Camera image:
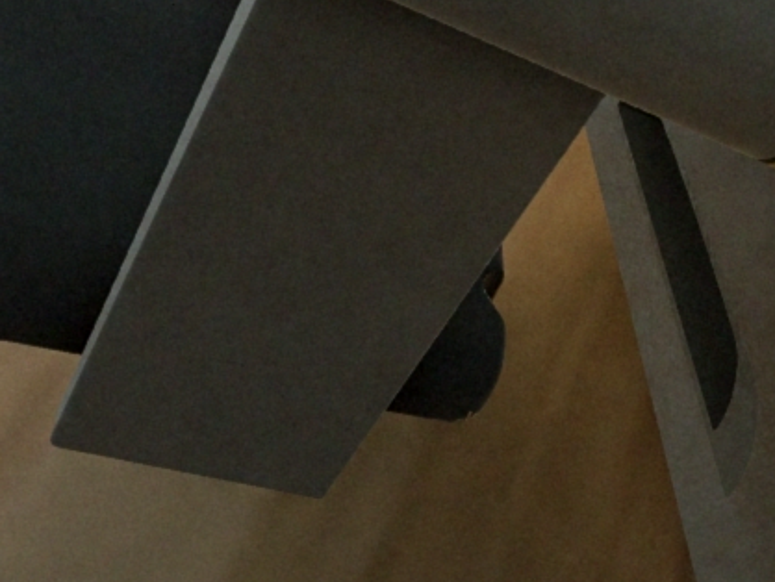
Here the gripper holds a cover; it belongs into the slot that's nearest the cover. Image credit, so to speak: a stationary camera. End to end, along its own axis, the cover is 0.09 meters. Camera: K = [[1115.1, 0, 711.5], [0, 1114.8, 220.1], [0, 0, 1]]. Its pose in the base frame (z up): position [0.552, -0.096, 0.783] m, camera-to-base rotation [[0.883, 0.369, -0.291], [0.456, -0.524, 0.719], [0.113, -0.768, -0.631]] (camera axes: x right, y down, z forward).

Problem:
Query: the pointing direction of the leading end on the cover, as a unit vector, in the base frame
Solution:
[0.71, 0.58, -0.39]
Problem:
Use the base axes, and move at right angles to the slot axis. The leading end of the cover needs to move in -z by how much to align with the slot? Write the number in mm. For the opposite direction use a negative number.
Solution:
-7
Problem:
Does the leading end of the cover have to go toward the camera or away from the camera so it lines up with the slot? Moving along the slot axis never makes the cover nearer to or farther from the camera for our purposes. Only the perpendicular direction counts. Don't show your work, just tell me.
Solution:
Toward
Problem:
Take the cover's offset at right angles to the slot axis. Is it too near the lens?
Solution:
No
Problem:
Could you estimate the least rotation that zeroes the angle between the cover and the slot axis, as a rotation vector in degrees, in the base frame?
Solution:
[-2, 3, 0]
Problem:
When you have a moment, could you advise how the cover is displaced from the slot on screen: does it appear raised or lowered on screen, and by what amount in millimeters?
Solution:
Lowered, 7 mm
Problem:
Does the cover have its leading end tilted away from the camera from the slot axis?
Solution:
No
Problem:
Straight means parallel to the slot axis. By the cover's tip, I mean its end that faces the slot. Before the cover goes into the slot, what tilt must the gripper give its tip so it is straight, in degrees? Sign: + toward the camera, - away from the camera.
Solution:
-2°
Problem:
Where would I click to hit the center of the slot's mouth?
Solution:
(672, 218)
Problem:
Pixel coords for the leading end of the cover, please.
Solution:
(495, 215)
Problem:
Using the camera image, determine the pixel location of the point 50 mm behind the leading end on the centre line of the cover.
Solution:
(41, 88)
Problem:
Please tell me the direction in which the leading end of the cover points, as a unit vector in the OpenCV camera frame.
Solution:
[0.85, 0.26, 0.46]
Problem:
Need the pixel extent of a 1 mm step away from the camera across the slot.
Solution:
3.5
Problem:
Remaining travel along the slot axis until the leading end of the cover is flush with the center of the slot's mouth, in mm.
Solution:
22 mm
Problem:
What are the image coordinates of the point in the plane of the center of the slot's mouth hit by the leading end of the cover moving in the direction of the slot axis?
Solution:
(643, 265)
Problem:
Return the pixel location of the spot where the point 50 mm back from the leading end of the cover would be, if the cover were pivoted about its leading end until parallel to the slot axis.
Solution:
(48, 64)
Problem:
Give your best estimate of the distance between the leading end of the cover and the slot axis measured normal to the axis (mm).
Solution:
8 mm
